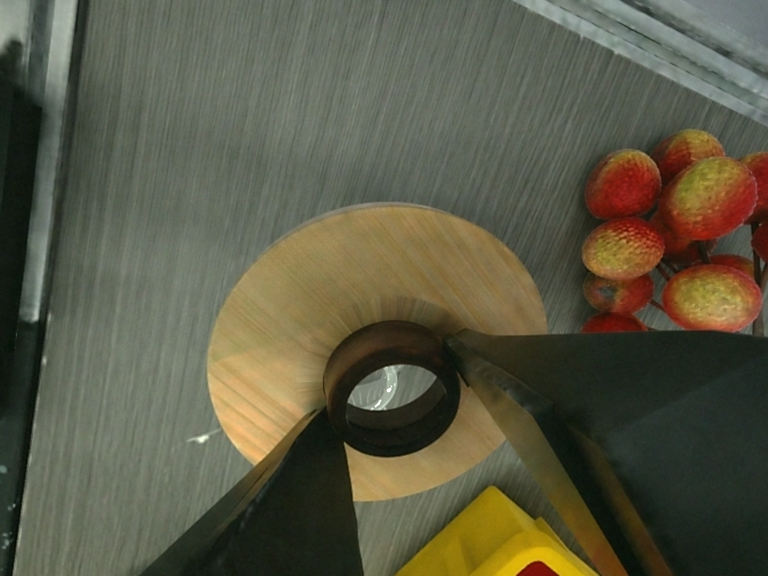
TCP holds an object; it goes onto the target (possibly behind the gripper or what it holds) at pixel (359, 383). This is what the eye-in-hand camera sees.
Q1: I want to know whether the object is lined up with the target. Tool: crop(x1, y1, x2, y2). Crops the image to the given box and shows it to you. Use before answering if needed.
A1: crop(110, 30, 550, 470)
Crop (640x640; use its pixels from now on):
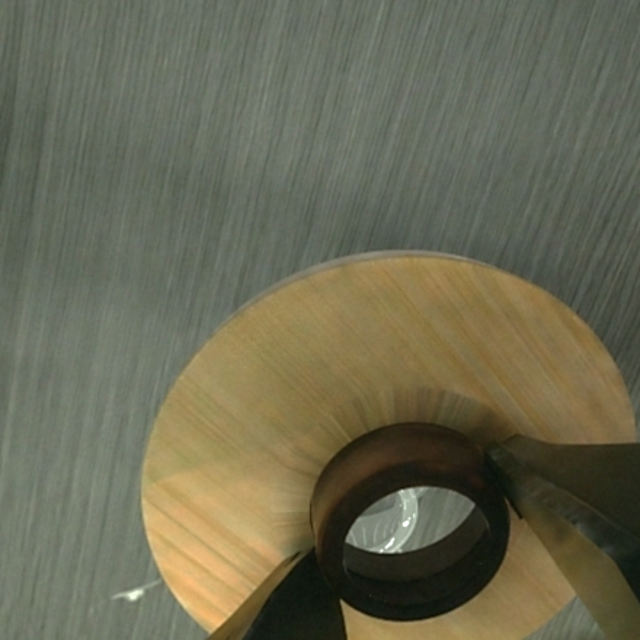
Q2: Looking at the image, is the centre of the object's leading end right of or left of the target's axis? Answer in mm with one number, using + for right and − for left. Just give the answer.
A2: 12.1
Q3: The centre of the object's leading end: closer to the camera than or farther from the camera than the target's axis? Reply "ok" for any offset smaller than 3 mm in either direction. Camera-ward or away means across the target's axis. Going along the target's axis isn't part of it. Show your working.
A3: Leading end at [399, 481], target at [362, 514]
Gap along the axis ≈ 11.1 mm
Pushed straight on, it lands at [394, 464]
Its miss has a component of 42.3 px closer to the camera
Scale that way ≈ 3.12 px/mm
Offset = 42.3 / 3.12 = 13.6 mm
Final answer: closer
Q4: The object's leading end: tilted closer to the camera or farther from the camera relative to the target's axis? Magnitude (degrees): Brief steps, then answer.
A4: If it were straight, the object would be seen about 26° from end-on
It's seen about 34° from end-on
Its back end leans 34 - 26 = 8° farther from the camera, so its leading end points closer to the camera
Final answer: 8 degrees closer
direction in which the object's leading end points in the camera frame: [-0.15, -0.34, 0.93]
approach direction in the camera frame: [-0.13, -0.22, 0.97]
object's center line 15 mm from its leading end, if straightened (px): [407, 508]
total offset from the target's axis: 18.2 mm
